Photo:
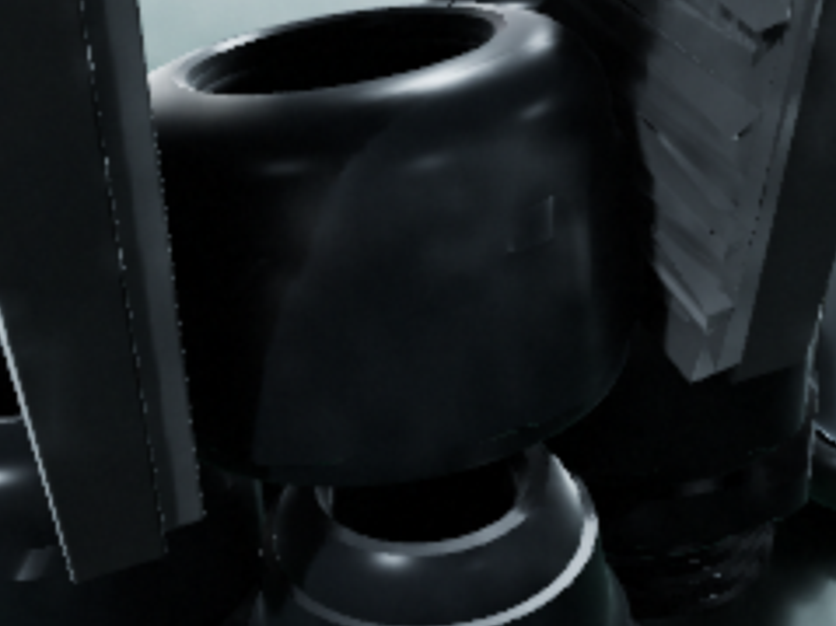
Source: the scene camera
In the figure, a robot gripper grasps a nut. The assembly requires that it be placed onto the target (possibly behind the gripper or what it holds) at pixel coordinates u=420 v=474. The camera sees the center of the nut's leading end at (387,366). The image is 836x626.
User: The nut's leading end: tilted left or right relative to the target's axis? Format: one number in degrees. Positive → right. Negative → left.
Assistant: 2

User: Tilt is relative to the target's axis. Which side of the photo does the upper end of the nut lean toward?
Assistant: The left.

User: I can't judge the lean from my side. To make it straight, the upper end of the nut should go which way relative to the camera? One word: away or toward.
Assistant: toward

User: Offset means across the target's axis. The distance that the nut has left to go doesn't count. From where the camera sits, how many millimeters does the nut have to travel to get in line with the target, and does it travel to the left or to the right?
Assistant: 1.7 mm, to the right

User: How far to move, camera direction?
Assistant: 5.1 mm toward the camera.

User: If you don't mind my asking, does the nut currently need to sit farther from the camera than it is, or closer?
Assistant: closer

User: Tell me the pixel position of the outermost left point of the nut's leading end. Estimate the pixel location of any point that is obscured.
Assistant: (157,398)

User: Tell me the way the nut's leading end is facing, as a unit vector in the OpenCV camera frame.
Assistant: [0.17, 0.92, 0.37]

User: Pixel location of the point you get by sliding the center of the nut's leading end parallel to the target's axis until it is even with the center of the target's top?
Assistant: (395,440)

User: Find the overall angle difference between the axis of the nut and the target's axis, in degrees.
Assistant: 6
